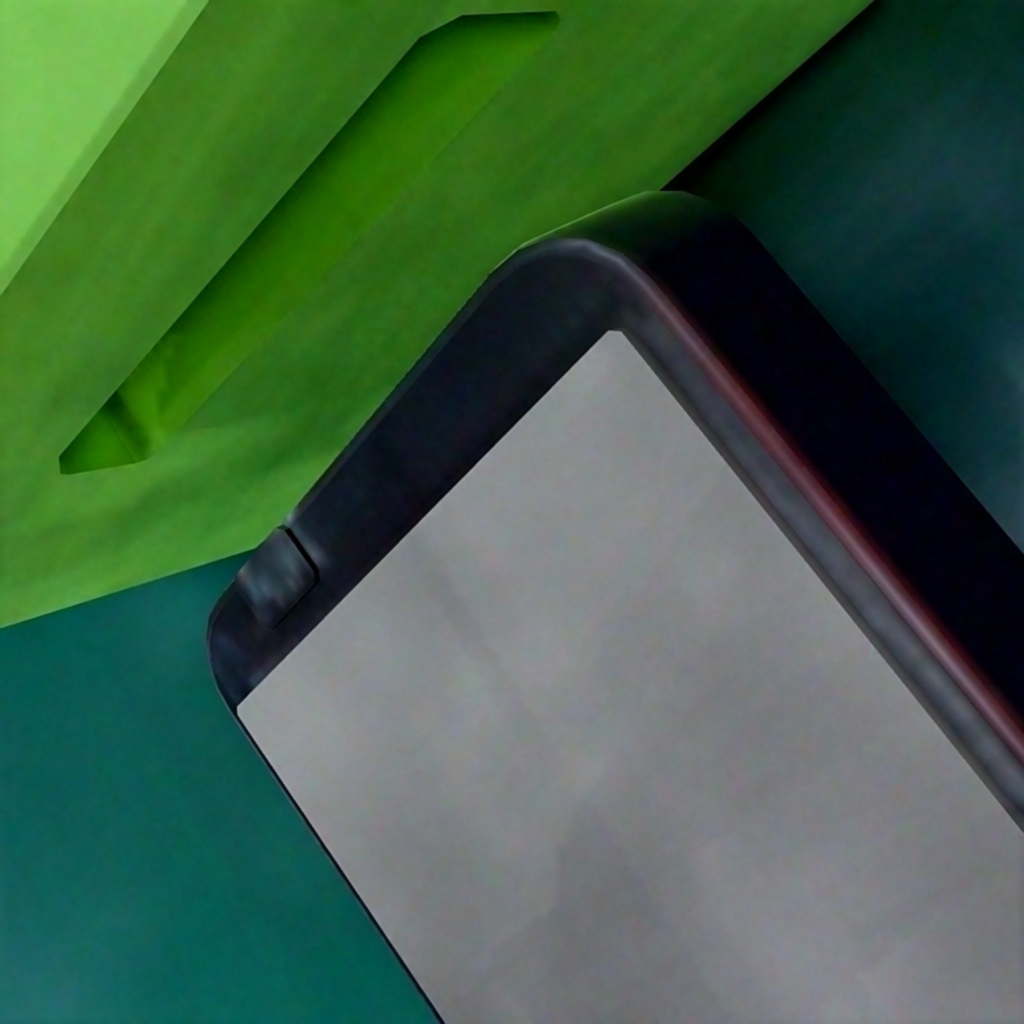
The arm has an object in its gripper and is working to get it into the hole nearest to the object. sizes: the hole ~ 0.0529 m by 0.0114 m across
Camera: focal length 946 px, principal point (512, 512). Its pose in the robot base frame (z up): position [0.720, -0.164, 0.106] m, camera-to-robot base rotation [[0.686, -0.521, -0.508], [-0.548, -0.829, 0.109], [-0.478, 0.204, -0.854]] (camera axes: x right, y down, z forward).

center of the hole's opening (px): (275, 273)
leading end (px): (377, 434)
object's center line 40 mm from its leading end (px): (761, 955)
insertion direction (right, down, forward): [-0.55, -0.83, 0.11]
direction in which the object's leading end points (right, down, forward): [-0.60, -0.79, 0.14]
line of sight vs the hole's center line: 65°
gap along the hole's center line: 16 mm
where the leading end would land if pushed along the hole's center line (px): (251, 240)

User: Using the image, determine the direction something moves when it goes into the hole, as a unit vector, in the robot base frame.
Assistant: [0.00, 1.00, 0.00]

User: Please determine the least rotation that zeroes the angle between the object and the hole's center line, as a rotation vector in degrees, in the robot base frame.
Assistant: [0, 0, -4]

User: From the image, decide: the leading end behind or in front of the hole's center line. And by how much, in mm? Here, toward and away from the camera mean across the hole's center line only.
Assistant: in front, 6 mm

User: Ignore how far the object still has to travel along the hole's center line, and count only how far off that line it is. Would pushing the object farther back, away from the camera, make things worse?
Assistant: No

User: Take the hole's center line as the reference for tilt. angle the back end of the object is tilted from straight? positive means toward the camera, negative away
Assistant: +2°

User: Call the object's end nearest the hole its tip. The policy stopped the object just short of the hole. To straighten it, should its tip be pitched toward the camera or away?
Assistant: Its tip should be pitched toward the camera.

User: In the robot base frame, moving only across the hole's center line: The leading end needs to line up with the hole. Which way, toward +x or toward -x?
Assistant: -x

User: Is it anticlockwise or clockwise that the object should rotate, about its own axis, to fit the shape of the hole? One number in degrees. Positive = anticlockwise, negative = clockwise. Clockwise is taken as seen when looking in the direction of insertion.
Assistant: -8

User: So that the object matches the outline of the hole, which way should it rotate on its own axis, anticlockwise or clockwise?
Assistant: clockwise

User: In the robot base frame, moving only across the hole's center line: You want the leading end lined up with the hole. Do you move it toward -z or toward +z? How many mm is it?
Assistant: -z, 5 mm

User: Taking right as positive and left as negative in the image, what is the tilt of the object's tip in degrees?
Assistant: -3°

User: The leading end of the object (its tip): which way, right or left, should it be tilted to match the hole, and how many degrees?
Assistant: Right, 3°
